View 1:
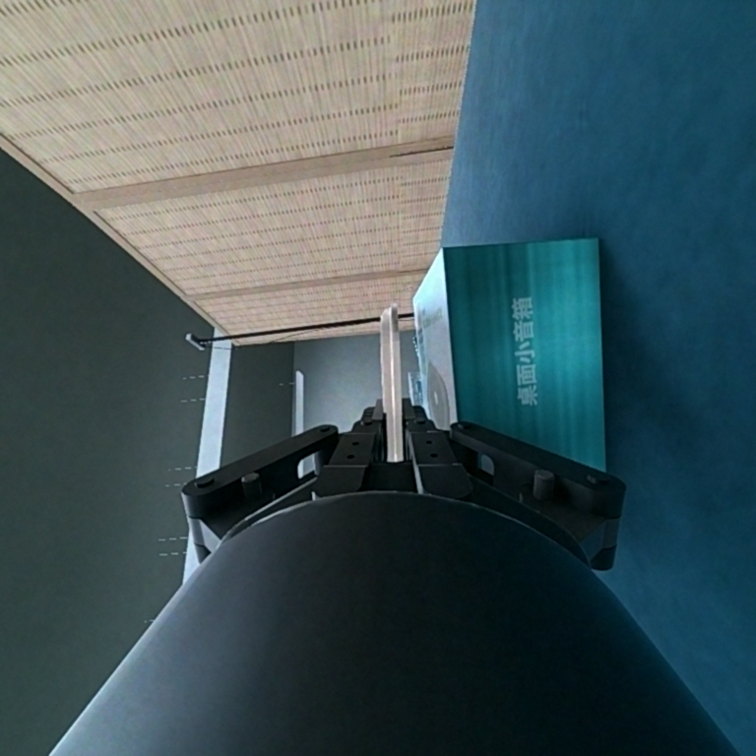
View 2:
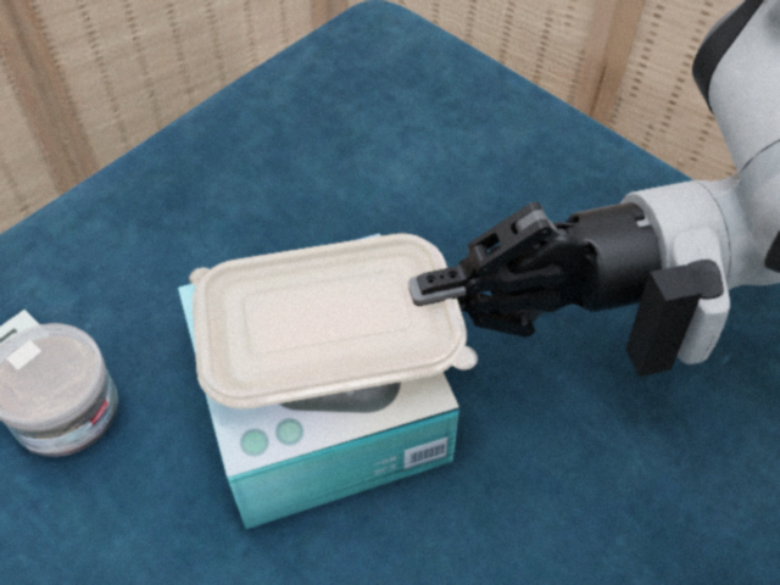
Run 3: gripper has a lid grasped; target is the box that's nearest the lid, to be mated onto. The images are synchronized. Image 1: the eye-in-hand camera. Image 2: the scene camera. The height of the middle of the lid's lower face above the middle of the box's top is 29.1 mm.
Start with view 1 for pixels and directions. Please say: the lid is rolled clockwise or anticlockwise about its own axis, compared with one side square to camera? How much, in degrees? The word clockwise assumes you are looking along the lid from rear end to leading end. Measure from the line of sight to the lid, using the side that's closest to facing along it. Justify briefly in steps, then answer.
Across its leading end, its midline runs from (395, 303) to (400, 456)
Square to the camera, that would run from (395, 306) to (401, 465)
So it's rolled about 17° clockwise
Answer: 17 degrees clockwise
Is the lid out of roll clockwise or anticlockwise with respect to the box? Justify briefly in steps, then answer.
Across its leading end, its midline runs from (395, 303) to (400, 456)
Matched to the box, that would run from (395, 304) to (401, 462)
So it's rolled about 9° clockwise
Answer: clockwise
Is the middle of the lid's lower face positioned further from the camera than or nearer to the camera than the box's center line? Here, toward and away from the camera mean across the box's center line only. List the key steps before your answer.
View 1: leading end at (398, 385), box at (431, 381)
View 2: leading end at (326, 316), box at (311, 344)
Let g be the gap along the axis, d the offset away from view 1's camera, and s the offset downward in view 1
s ≈ 0.4 mm
In view 1 it looks 26.9 mm out along the axis: 0.99 g + 0.14 d = 26.9
In view 2 it looks 12.7 mm across the axis (right is positive): -0.94 d + 0.35 s = 12.7
Solving: g = 29.1 mm, d = -13.4 mm
Answer: nearer
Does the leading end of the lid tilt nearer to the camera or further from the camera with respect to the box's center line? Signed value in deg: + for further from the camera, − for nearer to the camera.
-1
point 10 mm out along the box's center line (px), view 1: (420, 382)
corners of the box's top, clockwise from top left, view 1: (441, 245), (466, 536), (427, 442), (413, 298)
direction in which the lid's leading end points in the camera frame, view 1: [1.00, -0.04, -0.06]
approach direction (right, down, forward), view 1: [0.99, -0.11, -0.04]
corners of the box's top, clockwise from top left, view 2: (175, 287), (380, 232), (460, 406), (227, 481)
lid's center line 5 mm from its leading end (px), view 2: (326, 312)
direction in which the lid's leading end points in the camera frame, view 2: [0.02, 0.62, 0.78]
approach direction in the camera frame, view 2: [-0.03, 0.57, 0.82]
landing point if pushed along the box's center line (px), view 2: (328, 338)
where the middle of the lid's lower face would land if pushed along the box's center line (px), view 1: (434, 381)
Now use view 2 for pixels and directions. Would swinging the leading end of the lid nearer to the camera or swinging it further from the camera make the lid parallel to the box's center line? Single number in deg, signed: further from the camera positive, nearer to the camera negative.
4
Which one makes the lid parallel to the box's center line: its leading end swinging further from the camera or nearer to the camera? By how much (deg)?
4 degrees further
